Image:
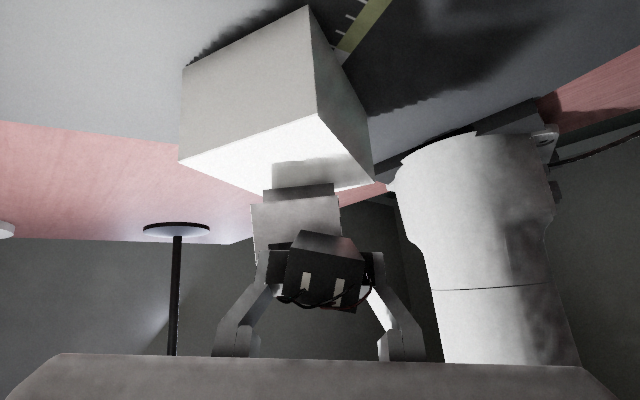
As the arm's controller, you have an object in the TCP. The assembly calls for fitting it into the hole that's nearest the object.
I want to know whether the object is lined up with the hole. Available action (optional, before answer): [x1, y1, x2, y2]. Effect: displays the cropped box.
[230, 160, 400, 330]
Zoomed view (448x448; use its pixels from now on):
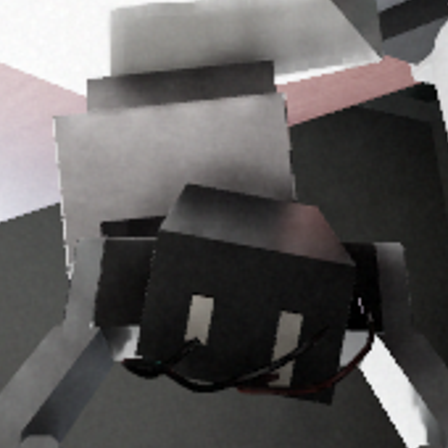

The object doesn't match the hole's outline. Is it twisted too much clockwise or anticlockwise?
clockwise

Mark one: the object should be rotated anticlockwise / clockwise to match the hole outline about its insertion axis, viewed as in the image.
anticlockwise

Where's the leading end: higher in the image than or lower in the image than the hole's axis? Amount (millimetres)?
7.7 mm higher

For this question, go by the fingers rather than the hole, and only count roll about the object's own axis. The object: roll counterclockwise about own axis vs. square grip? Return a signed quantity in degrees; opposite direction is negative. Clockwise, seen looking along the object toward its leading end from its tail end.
-9

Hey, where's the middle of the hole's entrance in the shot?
[179, 268]

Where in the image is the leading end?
[244, 238]

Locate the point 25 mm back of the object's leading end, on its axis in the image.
[244, 264]

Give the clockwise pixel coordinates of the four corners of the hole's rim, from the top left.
[100, 222], [248, 206], [260, 315], [111, 330]

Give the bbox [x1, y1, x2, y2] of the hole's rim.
[100, 206, 260, 330]

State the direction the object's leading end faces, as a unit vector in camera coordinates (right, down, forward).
[0.01, -0.02, 1.00]

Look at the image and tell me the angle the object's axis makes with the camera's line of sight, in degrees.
11

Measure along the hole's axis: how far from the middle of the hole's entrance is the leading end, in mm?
Hard to tell when looking along the axis: probably 0 to 8 mm. A side view would settle it.

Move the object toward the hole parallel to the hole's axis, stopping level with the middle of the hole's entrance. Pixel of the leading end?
[244, 234]

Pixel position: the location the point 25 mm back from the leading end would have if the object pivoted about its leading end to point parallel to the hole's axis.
[244, 262]

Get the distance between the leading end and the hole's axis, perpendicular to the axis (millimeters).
16.2
